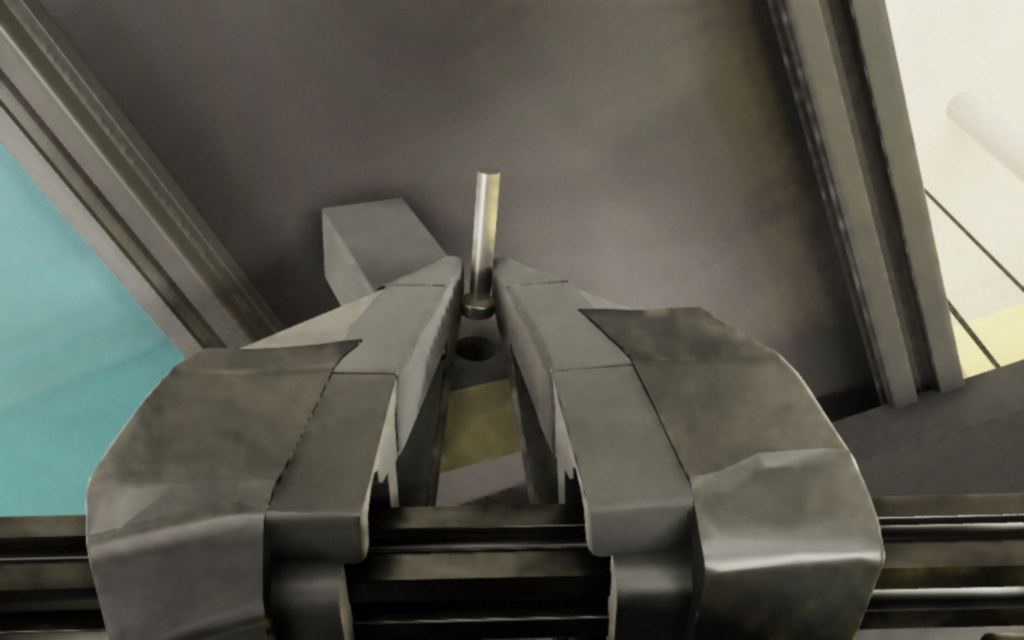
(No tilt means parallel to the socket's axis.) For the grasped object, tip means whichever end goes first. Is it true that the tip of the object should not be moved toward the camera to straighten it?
Yes

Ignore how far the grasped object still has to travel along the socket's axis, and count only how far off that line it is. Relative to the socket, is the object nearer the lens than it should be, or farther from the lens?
Nearer

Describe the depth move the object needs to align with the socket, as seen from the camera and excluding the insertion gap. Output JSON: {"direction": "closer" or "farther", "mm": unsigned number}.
{"direction": "farther", "mm": 2.7}

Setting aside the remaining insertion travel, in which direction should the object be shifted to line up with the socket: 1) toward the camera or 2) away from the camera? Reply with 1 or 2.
2
